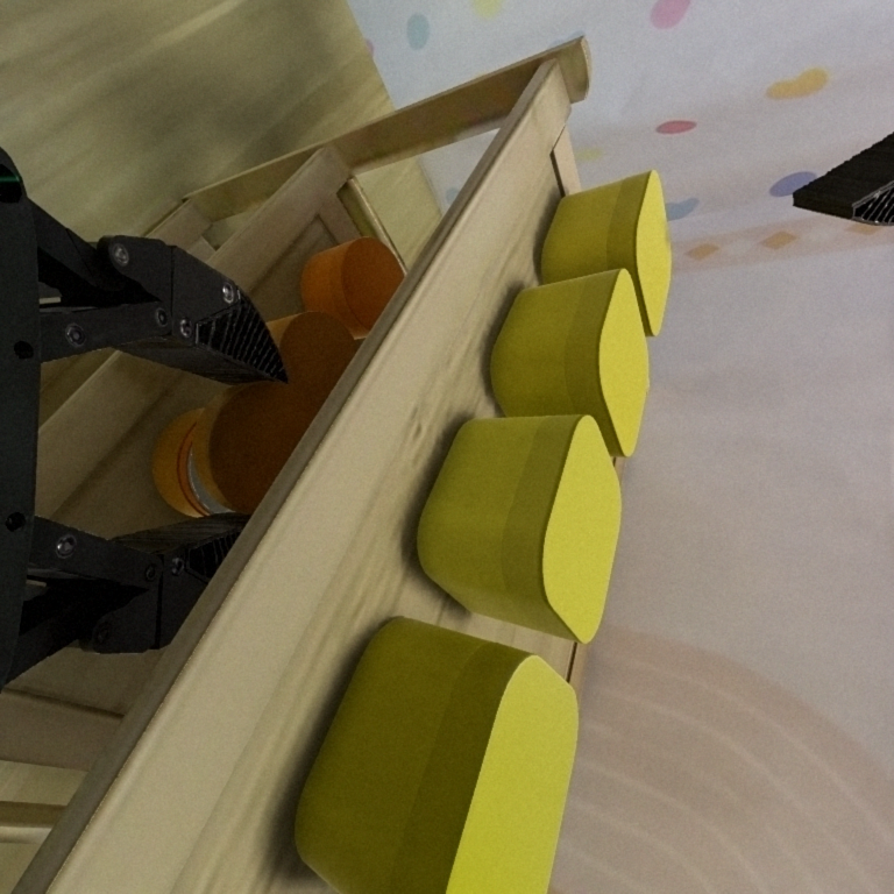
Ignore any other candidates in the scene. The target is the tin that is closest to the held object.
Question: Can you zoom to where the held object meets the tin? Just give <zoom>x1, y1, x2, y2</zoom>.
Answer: <zoom>100, 350, 340, 590</zoom>
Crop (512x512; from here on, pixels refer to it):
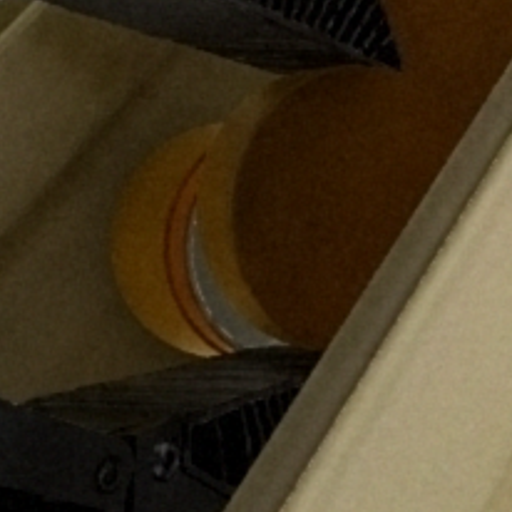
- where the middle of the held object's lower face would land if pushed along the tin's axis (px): (285, 207)
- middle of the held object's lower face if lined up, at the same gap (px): (368, 248)
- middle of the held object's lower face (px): (338, 209)
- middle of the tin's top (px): (315, 244)
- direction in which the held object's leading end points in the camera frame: [-0.83, 0.00, 0.56]
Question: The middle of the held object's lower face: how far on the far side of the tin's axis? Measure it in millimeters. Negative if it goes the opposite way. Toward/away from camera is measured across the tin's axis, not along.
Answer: -7
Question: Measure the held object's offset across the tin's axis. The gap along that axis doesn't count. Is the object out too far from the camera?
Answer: No
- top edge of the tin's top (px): (323, 120)
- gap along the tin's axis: 18 mm
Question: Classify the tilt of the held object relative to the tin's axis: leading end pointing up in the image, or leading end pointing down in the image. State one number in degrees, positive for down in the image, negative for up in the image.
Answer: 1
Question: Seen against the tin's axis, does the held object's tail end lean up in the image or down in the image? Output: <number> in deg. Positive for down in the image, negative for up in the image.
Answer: -1
